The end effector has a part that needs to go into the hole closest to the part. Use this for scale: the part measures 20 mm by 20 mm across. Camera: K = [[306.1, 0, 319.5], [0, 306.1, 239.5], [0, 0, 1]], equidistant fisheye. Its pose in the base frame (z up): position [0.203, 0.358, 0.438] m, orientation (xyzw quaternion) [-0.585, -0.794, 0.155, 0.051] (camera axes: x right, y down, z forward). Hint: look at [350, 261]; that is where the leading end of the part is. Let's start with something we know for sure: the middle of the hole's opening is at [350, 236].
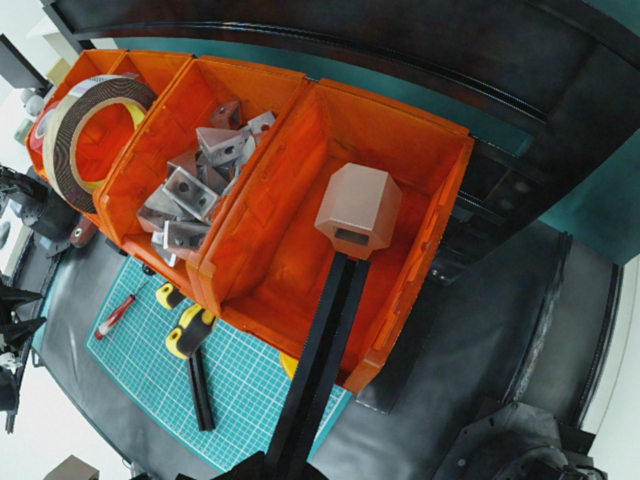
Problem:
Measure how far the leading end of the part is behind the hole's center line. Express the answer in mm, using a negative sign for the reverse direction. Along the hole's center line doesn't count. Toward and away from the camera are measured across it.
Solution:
-3
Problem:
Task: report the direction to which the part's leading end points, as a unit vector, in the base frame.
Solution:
[-0.99, -0.01, -0.11]
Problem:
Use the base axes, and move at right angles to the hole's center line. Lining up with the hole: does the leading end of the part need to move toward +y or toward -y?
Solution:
-y
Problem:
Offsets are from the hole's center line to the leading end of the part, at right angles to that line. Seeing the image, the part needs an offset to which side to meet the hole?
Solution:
The left
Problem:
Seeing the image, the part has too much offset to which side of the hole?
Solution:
The right
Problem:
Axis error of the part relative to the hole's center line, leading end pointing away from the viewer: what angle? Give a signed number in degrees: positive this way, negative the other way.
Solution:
6
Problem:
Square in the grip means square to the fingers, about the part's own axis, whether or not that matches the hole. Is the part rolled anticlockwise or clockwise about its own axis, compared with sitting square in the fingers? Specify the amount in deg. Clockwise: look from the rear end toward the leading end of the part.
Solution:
9° anticlockwise
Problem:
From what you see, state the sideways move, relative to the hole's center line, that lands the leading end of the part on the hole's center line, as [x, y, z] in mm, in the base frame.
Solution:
[0.0, -4.4, -2.2]
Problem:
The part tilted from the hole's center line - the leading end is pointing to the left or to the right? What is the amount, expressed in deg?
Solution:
0°
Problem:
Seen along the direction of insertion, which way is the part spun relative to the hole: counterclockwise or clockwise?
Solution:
It's spun clockwise.
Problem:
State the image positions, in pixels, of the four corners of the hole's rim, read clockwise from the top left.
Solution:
[332, 225], [369, 235], [367, 246], [334, 237]
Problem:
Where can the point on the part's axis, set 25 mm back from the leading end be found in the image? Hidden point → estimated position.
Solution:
[337, 304]
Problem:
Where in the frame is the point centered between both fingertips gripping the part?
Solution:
[280, 467]
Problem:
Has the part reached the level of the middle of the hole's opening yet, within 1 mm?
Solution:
no
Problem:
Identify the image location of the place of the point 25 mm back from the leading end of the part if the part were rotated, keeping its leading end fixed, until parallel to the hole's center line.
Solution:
[337, 304]
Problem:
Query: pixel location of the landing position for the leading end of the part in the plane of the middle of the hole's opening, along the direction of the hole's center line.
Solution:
[358, 237]
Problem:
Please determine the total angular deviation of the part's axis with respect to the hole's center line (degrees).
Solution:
6
